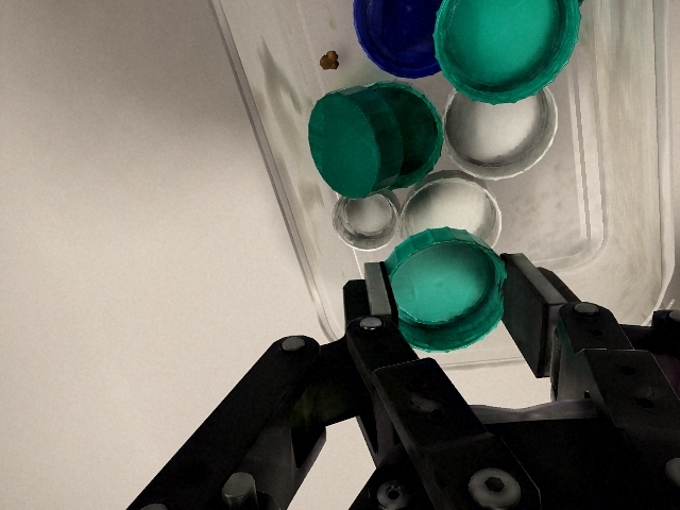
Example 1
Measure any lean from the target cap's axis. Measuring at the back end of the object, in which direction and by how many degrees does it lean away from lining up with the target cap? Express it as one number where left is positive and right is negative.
-12°

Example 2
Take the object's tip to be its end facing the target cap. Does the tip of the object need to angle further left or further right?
Further right

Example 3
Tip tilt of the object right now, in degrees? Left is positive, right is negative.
+12°

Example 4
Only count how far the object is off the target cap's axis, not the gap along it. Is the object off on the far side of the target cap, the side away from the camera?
Yes

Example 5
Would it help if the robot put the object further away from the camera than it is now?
No

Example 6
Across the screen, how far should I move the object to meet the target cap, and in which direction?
3.7 mm to the right
